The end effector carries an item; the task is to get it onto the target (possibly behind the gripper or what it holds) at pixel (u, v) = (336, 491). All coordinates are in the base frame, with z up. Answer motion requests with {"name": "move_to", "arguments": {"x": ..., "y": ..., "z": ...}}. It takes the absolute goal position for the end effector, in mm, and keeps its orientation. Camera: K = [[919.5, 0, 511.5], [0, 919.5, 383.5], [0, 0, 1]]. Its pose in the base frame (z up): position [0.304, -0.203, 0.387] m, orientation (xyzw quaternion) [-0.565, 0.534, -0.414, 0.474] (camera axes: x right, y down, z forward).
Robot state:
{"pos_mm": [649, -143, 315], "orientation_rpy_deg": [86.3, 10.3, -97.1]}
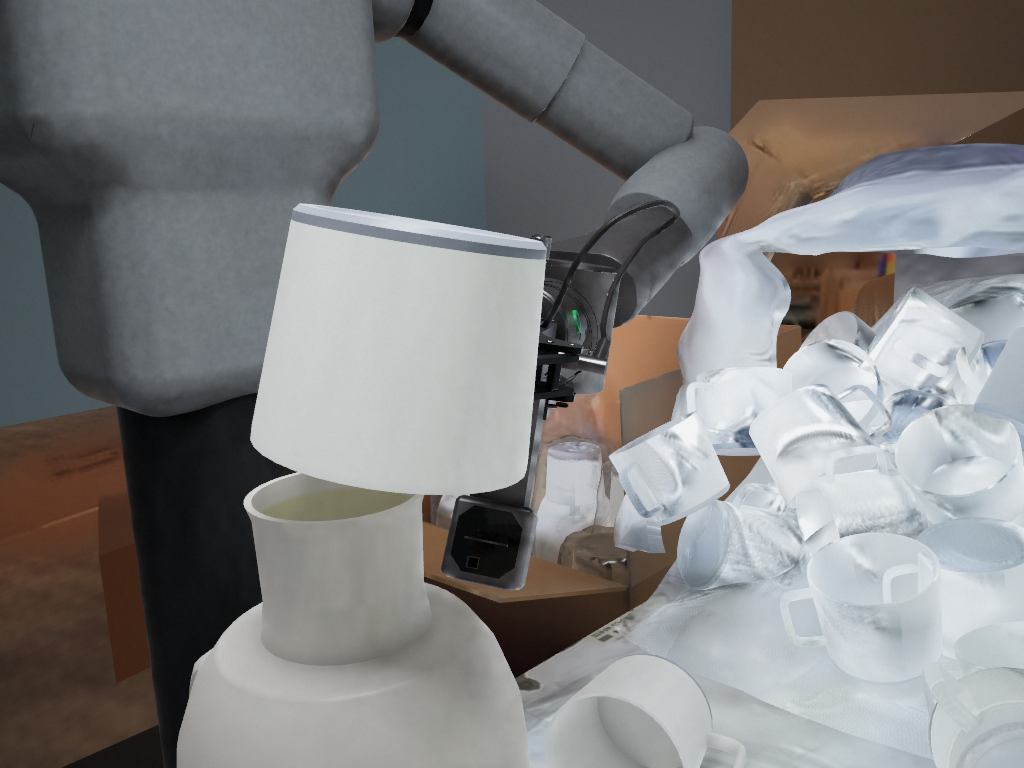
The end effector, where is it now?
[649, -143, 315]

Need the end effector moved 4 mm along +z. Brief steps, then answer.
Now at [649, -143, 315]
Move by [0, 0, 4]
x: 649 + 0 = 649
y: -143 + 0 = -143
z: 315 + 4 = 319
Final answer: {"name": "move_to", "arguments": {"x": 649, "y": -143, "z": 319}}

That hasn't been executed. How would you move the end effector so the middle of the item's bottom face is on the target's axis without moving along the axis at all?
{"name": "move_to", "arguments": {"x": 655, "y": -121, "z": 315}}
